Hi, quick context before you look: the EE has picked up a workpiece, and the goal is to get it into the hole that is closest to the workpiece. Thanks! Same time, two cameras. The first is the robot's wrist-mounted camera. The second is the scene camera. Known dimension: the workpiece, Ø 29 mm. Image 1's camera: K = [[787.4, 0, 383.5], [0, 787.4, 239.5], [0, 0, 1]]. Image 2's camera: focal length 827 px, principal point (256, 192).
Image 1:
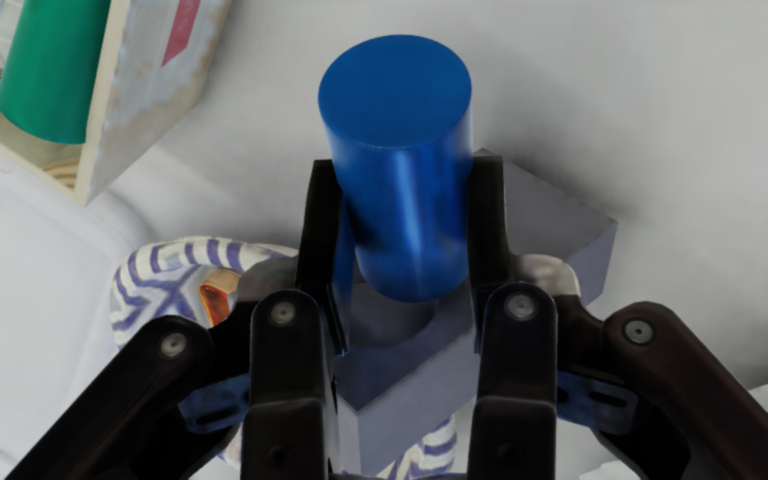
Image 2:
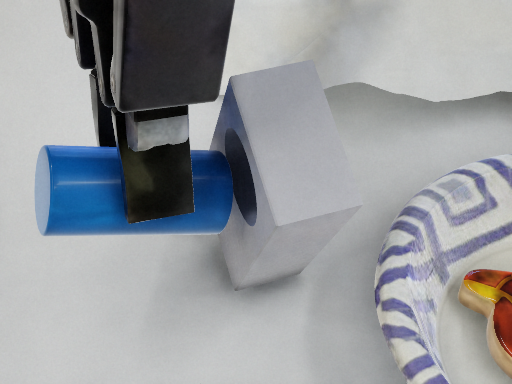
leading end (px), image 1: (415, 253)
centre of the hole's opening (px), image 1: (370, 296)
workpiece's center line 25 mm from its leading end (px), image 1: (407, 195)
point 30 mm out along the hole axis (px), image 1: (366, 200)
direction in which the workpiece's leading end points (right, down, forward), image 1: [0.10, 0.53, 0.84]
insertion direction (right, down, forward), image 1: [0.02, 0.76, 0.65]
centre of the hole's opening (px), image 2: (240, 177)
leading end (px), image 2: (217, 192)
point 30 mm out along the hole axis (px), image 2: (152, 197)
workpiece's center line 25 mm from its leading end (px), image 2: (148, 191)
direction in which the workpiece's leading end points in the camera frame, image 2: [0.91, 0.01, 0.42]
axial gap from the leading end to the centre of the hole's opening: 5.9 mm
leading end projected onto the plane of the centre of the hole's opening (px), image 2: (233, 188)
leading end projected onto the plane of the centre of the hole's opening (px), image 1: (415, 270)
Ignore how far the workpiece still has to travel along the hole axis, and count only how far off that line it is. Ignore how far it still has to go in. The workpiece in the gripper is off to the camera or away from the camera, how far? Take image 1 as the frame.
Away from the camera, 9.0 mm.
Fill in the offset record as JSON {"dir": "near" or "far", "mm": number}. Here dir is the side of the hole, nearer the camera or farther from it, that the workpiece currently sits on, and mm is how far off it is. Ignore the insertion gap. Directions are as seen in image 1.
{"dir": "far", "mm": 9.0}
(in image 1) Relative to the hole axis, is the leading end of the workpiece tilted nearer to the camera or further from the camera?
further
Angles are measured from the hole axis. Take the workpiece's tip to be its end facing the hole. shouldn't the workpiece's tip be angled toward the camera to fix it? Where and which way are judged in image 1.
yes
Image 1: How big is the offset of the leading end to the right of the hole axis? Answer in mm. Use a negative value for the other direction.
11.4
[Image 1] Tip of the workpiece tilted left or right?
Right
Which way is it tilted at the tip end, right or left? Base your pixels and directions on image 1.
right
